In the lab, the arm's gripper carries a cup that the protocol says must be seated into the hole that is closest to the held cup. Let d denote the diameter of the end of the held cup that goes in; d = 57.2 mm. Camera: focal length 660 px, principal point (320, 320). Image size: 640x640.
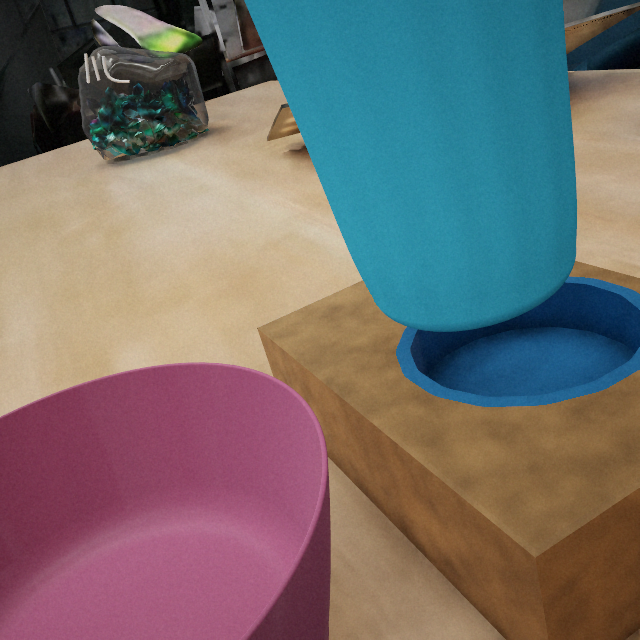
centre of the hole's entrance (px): (521, 331)
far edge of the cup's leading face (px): (468, 242)
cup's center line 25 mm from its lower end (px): (452, 198)
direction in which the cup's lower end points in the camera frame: [0.32, 0.83, 0.47]
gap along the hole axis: 12.4 mm
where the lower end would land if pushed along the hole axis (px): (479, 321)

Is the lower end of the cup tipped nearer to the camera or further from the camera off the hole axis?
further

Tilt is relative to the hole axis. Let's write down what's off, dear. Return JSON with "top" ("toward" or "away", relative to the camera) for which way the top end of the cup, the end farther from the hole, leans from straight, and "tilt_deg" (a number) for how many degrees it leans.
{"top": "toward", "tilt_deg": 4}

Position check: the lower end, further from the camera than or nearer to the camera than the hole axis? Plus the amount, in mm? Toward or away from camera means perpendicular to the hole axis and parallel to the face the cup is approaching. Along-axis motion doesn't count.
9.1 mm further

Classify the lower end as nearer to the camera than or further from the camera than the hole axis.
further

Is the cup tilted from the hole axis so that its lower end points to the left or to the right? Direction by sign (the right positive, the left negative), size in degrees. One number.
3

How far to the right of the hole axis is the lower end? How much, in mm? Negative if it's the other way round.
-10.4

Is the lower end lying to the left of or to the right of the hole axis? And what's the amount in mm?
10.4 mm left
